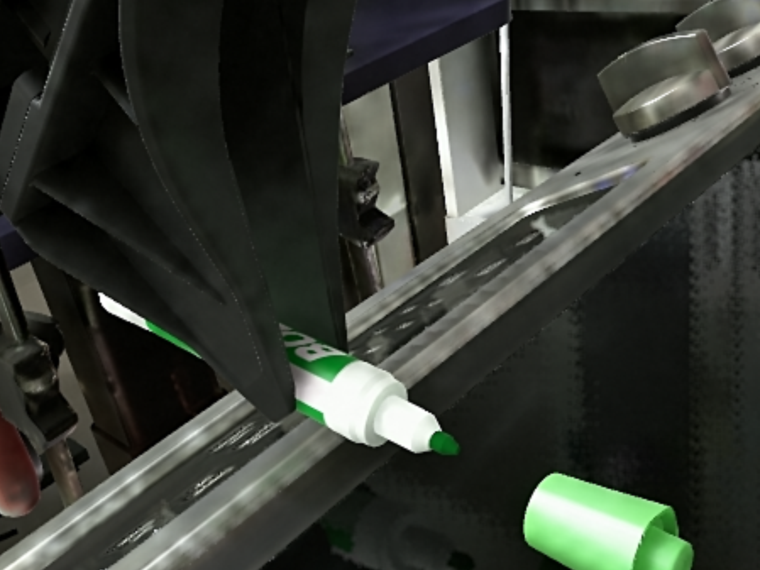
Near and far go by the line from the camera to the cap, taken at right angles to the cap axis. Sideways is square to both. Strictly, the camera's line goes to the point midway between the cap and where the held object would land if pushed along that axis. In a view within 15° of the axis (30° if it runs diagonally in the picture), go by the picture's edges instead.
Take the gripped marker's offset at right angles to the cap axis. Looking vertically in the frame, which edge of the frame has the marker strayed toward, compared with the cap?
The top edge

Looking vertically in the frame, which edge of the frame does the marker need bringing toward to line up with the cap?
The bottom edge

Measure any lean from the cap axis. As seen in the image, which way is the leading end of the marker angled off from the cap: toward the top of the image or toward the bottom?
bottom

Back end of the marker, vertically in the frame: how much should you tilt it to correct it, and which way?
4°, down

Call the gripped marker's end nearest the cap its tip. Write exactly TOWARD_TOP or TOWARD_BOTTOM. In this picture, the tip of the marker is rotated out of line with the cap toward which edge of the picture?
TOWARD_BOTTOM

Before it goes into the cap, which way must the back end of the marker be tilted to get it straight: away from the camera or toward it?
The back end must be tilted 8° away from the camera.

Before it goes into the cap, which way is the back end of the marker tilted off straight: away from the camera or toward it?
The back end is tilted 8° toward the camera.

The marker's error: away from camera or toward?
Toward the camera.
